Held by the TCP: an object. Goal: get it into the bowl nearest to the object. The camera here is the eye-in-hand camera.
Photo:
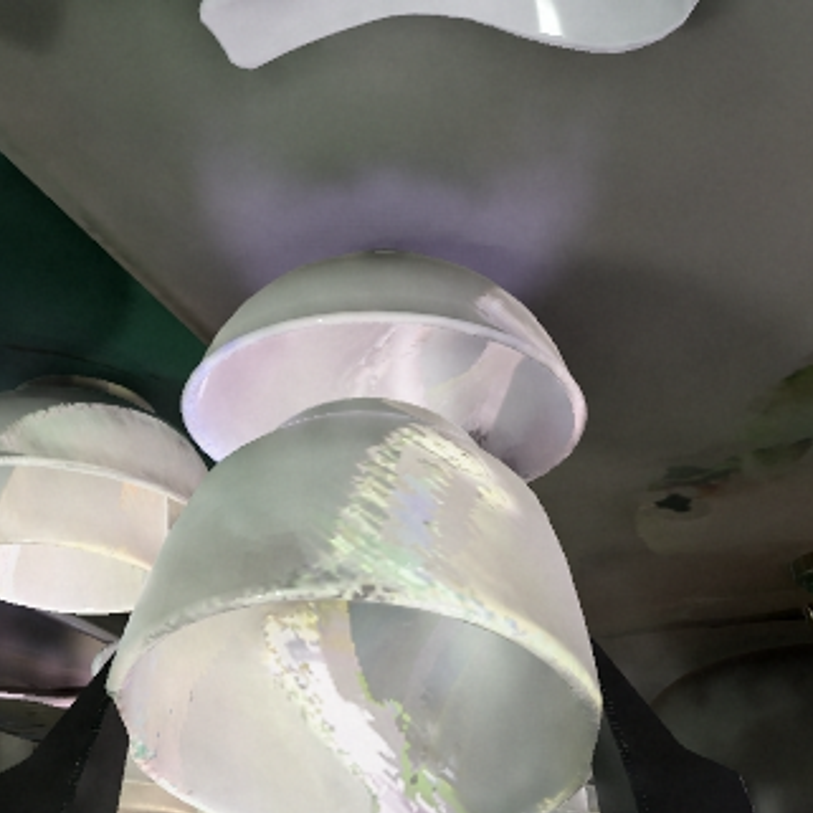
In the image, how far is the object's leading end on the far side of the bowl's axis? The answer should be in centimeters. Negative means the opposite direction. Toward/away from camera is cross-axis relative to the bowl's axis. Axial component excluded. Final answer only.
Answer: -4.05
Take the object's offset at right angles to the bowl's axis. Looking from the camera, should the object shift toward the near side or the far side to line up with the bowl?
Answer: Far side
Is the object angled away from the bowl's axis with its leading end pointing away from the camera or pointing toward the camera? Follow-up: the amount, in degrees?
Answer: Away, 17.8°
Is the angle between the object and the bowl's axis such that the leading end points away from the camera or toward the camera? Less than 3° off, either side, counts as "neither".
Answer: Away
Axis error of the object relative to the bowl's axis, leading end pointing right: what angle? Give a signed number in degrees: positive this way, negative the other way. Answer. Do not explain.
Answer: +1.7
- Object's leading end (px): (372,484)
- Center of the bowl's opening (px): (381,429)
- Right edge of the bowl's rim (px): (572,435)
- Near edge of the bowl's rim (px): (385,324)
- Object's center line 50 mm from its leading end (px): (351,742)
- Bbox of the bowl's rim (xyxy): [192, 324, 573, 505]
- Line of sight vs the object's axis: 47.2°
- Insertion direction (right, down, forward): [0.05, -0.89, 0.44]
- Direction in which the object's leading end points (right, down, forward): [0.08, -0.71, 0.70]
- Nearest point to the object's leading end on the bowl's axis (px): (377,566)
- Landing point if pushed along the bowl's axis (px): (377,327)
